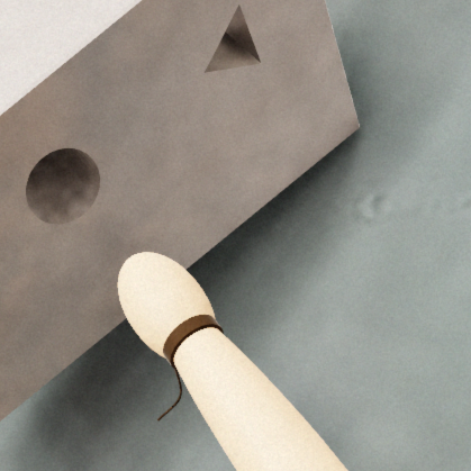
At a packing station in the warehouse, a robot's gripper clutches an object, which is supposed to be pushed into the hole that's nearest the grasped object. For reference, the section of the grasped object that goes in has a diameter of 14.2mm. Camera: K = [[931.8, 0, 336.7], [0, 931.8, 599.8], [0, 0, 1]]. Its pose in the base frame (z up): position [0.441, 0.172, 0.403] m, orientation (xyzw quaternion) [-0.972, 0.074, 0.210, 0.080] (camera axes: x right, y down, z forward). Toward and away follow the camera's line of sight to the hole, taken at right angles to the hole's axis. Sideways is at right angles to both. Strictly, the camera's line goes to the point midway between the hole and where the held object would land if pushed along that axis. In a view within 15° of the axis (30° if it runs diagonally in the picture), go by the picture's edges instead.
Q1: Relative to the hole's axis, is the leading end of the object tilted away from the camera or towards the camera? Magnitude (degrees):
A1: 9 deg towards
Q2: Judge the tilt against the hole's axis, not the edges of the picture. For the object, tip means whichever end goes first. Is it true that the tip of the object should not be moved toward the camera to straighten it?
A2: Yes
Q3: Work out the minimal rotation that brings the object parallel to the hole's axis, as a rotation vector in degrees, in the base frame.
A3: [-7, -5, 5]
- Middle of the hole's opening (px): [63, 187]
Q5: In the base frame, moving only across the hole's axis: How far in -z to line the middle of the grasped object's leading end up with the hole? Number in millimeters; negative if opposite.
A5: -2
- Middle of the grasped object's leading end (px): [132, 262]
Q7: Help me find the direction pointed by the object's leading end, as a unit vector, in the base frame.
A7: [-0.47, 0.87, 0.14]
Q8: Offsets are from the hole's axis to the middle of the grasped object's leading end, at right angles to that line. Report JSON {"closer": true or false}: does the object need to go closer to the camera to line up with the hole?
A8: {"closer": true}
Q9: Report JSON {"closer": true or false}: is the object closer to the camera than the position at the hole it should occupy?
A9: {"closer": false}
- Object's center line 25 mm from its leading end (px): [207, 361]
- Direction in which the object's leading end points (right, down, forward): [-0.58, -0.78, 0.22]
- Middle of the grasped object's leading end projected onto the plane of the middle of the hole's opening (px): [71, 192]
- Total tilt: 10 deg
